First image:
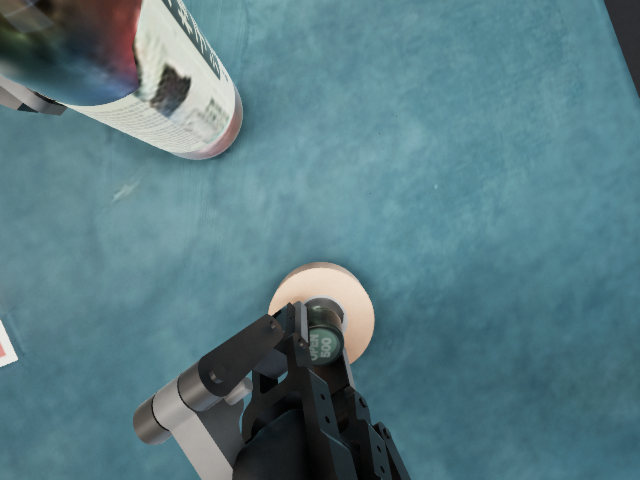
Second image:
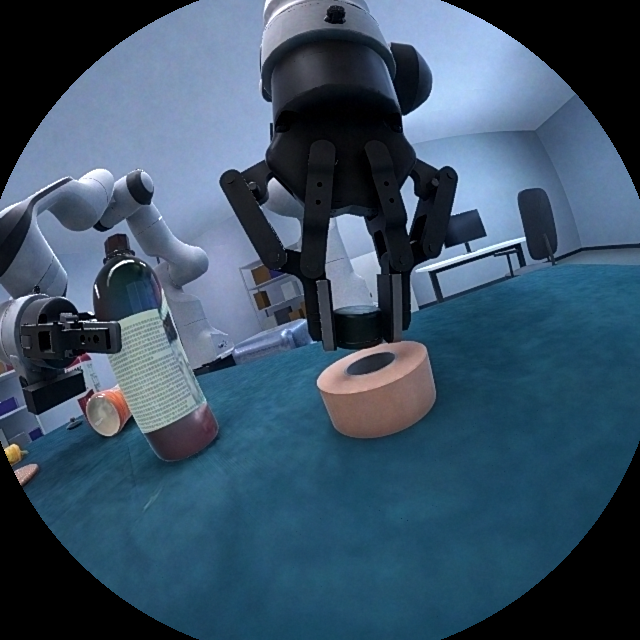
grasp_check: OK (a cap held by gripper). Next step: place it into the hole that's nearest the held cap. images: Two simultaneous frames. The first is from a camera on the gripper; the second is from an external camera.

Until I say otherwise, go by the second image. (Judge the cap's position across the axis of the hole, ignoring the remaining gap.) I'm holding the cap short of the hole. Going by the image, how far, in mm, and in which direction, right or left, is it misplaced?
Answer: 3 mm, left
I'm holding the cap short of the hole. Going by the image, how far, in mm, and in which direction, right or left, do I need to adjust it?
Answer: 3 mm, right
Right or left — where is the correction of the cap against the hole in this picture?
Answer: Right
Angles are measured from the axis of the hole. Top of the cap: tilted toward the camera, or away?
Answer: Toward
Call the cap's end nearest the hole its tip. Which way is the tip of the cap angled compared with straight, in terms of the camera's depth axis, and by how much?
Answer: Away from the camera, 6°
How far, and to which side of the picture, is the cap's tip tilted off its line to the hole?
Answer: 15° to the left
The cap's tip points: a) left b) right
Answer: a
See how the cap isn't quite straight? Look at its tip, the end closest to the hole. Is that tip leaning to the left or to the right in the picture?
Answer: Left
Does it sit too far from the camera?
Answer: No.
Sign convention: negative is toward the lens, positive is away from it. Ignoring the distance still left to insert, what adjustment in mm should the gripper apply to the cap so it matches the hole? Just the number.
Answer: 1
